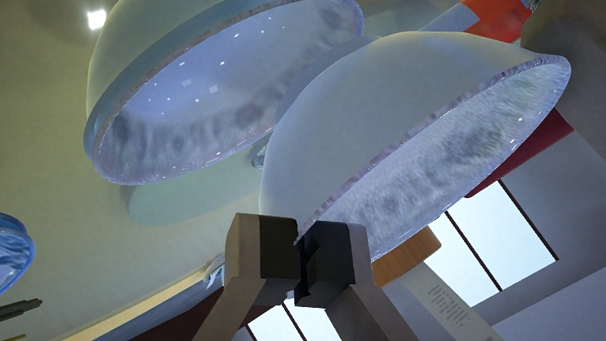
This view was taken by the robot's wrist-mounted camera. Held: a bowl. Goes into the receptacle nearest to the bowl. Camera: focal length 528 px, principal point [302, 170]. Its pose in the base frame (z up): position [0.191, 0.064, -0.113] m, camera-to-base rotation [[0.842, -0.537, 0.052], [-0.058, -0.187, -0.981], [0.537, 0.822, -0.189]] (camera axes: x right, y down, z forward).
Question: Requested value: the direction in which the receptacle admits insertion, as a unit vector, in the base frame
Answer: [0.00, 0.00, -1.00]
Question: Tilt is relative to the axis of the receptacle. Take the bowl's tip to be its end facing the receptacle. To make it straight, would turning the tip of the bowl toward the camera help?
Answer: Yes
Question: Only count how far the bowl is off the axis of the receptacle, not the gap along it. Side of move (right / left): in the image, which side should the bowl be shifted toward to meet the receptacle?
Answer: Left
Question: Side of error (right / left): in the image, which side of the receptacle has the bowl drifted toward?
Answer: Right
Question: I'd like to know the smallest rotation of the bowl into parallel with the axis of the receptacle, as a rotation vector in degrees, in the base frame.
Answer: [10, -2, 0]
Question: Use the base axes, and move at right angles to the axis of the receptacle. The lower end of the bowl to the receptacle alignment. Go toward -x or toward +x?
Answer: -x
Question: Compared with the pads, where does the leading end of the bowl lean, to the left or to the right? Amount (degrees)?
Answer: 30 degrees left
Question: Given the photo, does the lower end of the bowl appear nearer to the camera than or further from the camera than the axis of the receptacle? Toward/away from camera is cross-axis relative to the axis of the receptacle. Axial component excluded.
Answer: Nearer
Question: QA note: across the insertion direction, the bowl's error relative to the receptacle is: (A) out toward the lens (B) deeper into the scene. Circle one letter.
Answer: A
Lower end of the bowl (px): [334, 90]
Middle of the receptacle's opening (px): [239, 102]
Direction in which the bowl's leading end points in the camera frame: [-0.55, -0.76, 0.36]
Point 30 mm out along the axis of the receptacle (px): [280, 166]
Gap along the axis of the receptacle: 21 mm
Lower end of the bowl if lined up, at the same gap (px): [267, 146]
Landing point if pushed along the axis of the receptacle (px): [302, 44]
